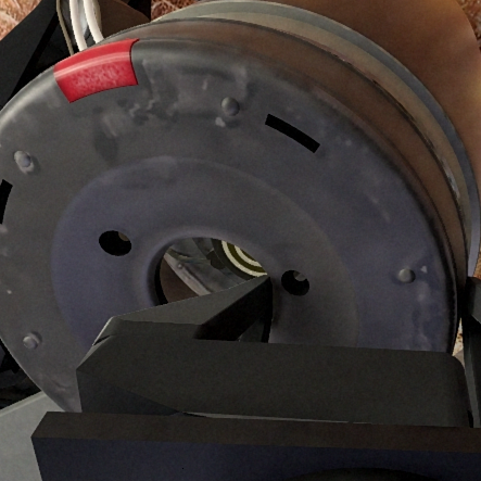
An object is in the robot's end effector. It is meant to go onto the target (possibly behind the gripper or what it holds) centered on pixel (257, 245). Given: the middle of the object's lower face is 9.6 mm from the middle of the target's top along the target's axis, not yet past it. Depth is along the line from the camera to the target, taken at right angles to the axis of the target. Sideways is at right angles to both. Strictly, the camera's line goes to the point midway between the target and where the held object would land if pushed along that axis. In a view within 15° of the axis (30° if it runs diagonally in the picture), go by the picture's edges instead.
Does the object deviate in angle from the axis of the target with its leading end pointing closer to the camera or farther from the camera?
farther
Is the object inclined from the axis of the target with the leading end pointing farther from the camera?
yes
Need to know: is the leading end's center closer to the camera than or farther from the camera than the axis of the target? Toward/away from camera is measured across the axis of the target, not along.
farther
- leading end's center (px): (238, 262)
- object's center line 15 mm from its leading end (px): (222, 284)
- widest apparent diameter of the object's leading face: 480 px
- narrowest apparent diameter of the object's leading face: 391 px
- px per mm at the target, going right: 3.0
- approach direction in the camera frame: [0.17, -0.56, 0.81]
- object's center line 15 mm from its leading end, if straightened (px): (220, 287)
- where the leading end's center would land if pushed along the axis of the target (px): (248, 247)
